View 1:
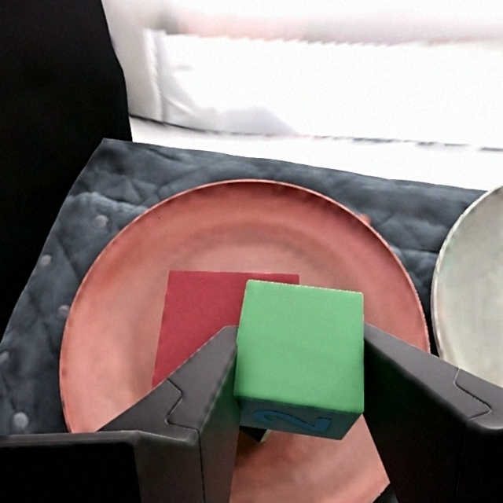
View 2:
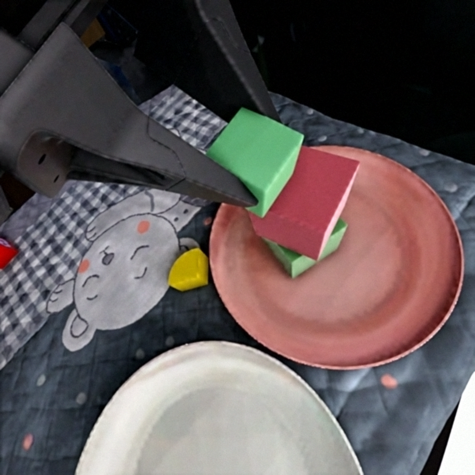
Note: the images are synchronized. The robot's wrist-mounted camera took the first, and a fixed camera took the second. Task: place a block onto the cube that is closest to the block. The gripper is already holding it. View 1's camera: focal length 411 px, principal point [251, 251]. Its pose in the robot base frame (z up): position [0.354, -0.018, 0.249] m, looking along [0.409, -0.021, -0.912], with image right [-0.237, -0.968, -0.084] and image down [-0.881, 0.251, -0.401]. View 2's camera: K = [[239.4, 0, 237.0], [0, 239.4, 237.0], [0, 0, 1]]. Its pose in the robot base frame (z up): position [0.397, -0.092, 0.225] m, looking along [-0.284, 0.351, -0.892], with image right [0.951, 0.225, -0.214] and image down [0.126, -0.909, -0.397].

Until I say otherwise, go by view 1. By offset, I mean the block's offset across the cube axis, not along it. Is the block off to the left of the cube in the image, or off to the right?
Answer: It's off to the right.
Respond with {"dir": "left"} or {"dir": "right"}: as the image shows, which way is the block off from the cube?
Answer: {"dir": "right"}
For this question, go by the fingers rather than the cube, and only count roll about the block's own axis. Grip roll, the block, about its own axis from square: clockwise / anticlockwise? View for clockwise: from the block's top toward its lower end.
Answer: Clockwise
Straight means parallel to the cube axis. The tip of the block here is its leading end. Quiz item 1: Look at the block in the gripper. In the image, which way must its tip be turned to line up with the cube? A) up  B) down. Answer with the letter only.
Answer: A
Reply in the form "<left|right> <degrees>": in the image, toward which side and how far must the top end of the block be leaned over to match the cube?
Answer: left 3
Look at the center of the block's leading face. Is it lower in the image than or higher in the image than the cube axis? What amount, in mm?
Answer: 16.9 mm lower
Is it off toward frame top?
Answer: No
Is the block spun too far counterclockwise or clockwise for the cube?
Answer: Clockwise
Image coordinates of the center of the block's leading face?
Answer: [292, 379]
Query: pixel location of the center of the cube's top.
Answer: [227, 337]
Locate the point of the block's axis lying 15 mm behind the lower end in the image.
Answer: [295, 360]
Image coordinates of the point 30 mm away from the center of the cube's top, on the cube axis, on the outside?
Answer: [212, 315]
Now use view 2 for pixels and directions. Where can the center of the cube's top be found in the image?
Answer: [301, 180]
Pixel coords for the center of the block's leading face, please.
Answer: [253, 181]
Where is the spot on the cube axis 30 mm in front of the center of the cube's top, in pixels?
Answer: [302, 142]
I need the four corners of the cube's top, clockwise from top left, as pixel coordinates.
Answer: [281, 139], [361, 160], [325, 232], [243, 200]
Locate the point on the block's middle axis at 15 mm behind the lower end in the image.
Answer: [253, 165]
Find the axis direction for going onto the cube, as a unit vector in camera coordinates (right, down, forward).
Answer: [0.21, 0.40, 0.89]
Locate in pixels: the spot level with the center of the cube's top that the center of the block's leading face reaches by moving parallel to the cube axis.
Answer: [258, 203]
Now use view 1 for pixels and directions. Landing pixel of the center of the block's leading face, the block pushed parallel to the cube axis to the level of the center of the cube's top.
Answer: [292, 386]
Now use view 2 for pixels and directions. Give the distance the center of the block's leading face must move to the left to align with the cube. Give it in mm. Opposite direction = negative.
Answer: -25.2
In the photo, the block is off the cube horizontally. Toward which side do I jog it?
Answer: The right side
